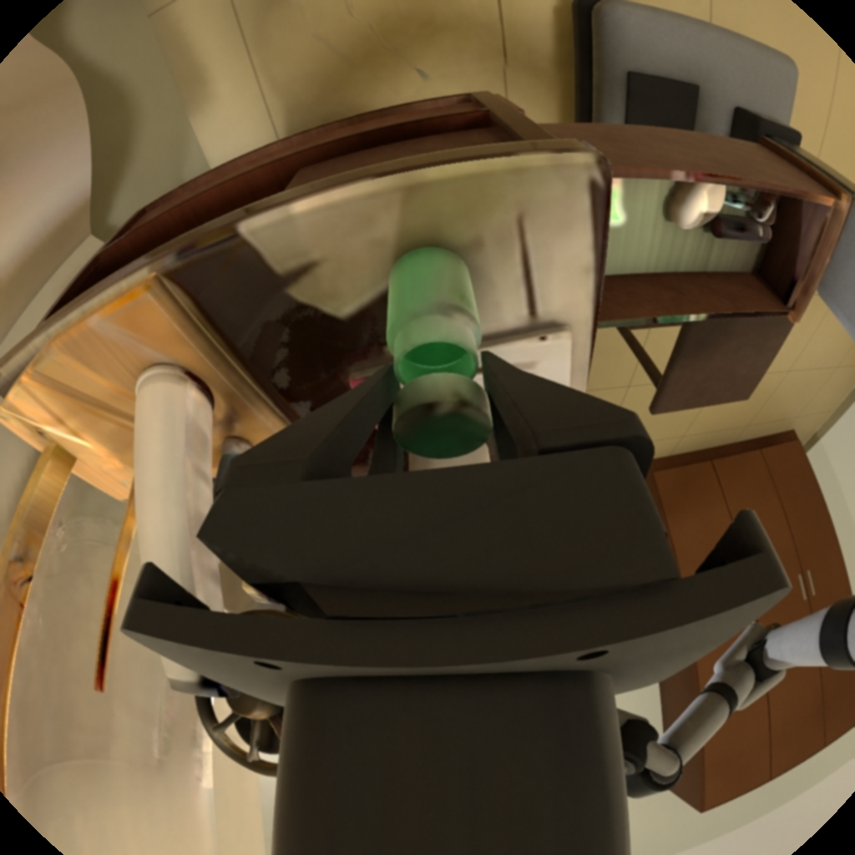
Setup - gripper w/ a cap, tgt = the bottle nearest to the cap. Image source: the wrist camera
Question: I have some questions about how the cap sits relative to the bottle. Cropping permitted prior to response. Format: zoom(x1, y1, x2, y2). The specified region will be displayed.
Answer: zoom(350, 300, 500, 450)
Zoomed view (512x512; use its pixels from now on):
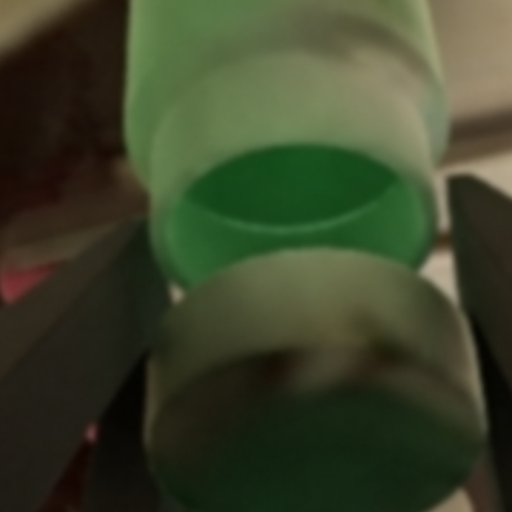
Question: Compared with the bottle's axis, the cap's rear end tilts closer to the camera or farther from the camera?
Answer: closer
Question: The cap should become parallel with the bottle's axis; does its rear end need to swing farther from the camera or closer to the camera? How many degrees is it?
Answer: 2.7° farther
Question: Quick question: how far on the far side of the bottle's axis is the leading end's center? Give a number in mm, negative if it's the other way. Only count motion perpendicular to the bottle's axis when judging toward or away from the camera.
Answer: 12.5
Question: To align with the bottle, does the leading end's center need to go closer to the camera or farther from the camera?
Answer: closer
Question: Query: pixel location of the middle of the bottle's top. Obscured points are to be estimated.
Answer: [296, 239]
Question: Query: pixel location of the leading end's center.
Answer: [311, 358]
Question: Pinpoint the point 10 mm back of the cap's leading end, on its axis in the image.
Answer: [316, 447]
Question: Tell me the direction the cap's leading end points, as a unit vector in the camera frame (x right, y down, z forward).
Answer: [-0.02, -0.80, 0.60]
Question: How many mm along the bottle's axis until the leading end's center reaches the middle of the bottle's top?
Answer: 3.4 mm
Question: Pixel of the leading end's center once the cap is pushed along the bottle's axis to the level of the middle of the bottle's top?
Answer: [309, 329]
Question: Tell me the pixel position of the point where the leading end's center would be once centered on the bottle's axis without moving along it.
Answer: [298, 269]
